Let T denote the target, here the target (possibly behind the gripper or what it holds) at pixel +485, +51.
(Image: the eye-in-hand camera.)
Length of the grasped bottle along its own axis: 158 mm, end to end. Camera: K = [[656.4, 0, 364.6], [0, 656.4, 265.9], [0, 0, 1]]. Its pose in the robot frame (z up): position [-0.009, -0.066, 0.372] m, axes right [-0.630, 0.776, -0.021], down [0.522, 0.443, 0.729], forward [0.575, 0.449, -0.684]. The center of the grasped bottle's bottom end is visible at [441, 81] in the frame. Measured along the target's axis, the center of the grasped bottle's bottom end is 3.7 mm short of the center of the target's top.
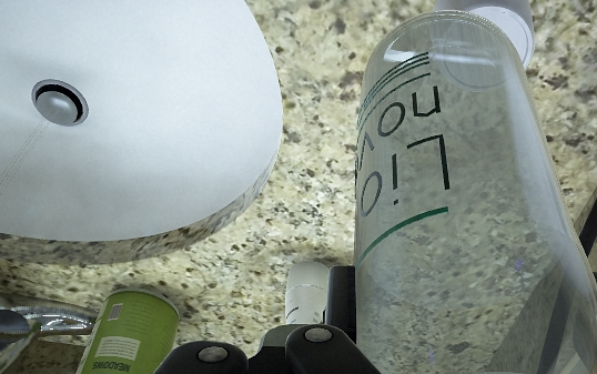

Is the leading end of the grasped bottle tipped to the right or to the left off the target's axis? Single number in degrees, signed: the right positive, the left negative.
-1

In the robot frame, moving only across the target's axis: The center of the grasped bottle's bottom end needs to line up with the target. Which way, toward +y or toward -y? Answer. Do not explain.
+y

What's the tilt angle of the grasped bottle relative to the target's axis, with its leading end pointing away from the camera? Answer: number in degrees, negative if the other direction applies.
-1

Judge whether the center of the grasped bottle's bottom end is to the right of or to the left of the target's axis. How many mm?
Left, 16.7 mm

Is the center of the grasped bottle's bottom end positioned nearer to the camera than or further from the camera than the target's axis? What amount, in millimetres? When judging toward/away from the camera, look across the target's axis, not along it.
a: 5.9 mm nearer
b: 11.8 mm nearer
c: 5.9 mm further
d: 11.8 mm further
c

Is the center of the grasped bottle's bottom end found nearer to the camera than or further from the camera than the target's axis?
Further

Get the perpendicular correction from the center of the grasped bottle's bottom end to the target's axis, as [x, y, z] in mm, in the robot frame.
[-16.9, 5.3, 0.0]

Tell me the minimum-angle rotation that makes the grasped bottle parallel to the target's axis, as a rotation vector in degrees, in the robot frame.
[1, 0, 0]
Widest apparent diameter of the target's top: 100 px
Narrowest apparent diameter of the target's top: 85 px
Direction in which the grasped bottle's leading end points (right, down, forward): [0.00, -0.74, 0.67]
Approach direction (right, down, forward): [0.02, -0.73, 0.68]
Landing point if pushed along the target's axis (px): [440, 76]
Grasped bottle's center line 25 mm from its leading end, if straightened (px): [445, 123]
